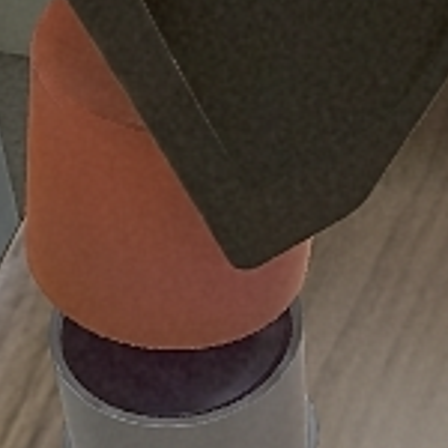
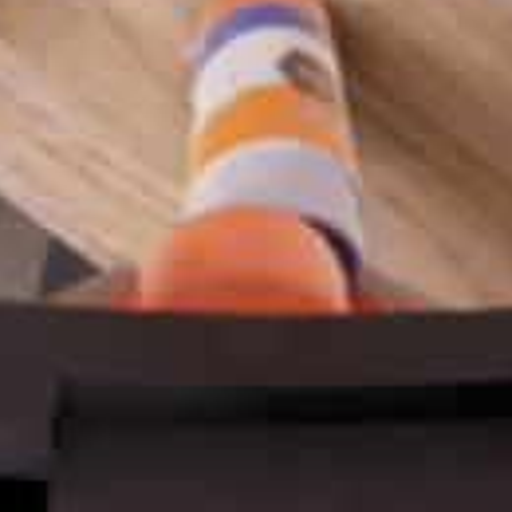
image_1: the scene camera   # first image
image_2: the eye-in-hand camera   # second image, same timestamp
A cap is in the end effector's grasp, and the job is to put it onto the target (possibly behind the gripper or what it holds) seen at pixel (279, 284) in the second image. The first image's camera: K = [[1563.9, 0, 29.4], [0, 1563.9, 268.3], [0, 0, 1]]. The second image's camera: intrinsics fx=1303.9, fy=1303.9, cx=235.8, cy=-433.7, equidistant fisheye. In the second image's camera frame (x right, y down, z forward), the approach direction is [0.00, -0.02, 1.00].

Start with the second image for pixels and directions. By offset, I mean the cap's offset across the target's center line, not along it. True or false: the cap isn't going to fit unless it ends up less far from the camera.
False

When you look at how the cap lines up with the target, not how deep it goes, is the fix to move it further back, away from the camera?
Yes

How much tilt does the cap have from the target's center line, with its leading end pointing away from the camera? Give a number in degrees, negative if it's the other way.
10

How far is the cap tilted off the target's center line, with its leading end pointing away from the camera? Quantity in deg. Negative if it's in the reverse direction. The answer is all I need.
10

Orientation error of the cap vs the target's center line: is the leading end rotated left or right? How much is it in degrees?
0°

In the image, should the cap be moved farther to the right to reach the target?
Yes

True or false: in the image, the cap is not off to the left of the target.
False
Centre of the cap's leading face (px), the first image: (165, 246)
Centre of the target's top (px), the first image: (174, 321)
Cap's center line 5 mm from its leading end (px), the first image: (169, 207)
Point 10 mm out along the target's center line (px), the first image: (165, 252)
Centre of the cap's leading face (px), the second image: (242, 294)
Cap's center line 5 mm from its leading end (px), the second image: (242, 309)
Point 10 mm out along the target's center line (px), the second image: (281, 324)
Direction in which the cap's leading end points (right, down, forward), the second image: [0.00, 0.15, 0.99]
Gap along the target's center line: 5.0 mm
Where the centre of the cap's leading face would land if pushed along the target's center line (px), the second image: (242, 275)
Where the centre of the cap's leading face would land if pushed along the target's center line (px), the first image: (169, 280)

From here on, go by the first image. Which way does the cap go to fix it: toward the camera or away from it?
Toward the camera, 5.3 mm.

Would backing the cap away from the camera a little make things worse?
Yes
